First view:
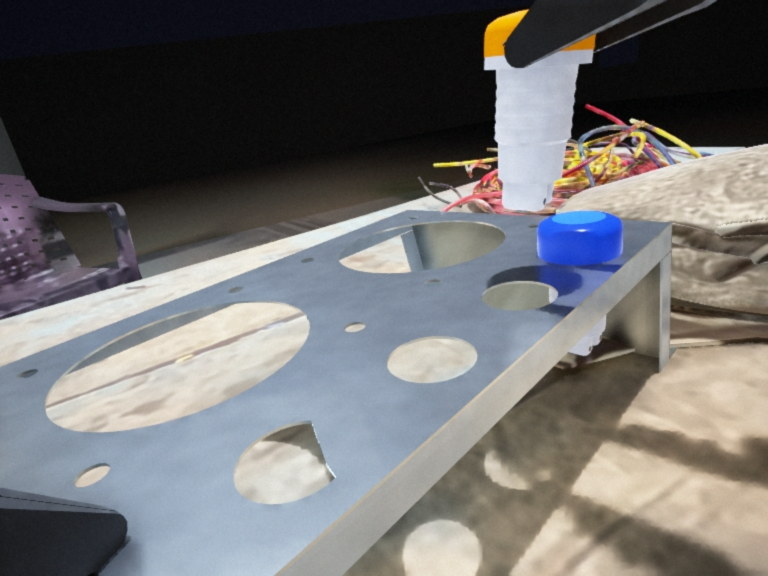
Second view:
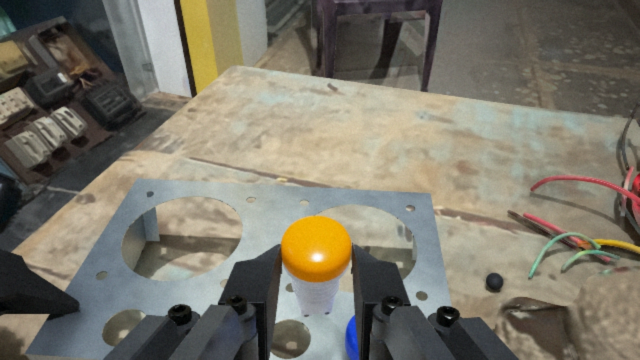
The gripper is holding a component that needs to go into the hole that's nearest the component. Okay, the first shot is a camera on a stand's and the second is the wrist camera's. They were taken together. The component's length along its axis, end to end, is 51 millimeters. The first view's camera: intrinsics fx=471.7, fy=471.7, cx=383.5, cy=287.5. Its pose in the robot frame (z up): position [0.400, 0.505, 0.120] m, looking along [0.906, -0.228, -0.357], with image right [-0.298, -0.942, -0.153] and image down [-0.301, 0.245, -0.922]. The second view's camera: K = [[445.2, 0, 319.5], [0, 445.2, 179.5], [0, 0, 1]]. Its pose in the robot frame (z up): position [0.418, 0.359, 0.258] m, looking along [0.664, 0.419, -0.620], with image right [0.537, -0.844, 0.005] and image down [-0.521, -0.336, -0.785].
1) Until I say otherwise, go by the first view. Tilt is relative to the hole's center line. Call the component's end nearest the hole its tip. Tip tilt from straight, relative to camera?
2° away from the camera.
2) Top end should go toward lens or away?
away
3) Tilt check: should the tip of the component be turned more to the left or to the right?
right
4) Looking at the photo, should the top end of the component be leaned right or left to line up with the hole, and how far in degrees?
Left, 6°
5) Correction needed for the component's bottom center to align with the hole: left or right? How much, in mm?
Left, 3.7 mm
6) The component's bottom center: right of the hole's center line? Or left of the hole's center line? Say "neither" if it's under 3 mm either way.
Right
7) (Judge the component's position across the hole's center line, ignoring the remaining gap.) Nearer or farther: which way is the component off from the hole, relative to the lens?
Farther
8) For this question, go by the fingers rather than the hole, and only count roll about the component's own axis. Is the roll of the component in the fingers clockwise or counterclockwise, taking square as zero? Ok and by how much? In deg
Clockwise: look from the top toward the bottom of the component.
Counterclockwise, 8°
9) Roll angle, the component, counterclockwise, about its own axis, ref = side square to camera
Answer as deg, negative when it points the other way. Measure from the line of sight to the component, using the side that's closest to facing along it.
-15
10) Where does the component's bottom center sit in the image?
[527, 206]
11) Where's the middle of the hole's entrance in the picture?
[518, 294]
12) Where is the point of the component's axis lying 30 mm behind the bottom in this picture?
[534, 97]
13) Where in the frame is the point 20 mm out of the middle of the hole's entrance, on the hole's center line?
[515, 228]
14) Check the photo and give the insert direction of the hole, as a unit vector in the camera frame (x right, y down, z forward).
[0.15, 0.92, 0.36]
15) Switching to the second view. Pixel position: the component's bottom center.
[314, 306]
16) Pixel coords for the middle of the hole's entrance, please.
[288, 338]
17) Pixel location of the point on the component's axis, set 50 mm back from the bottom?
[316, 238]
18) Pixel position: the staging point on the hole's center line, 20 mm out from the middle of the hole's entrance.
[287, 313]
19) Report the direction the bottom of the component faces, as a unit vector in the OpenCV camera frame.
[-0.02, 0.71, 0.70]
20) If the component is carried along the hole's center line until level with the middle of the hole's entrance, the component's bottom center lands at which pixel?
[315, 334]
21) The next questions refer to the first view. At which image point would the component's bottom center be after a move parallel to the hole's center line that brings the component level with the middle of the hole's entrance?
[530, 278]
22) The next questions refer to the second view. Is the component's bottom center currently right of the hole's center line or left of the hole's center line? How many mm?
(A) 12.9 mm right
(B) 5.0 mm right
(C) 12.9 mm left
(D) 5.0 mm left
A
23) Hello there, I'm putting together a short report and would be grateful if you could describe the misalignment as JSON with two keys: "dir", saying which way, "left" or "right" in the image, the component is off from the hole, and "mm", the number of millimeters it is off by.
{"dir": "right", "mm": 12.9}
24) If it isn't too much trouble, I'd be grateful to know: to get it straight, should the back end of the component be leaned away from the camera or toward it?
Away
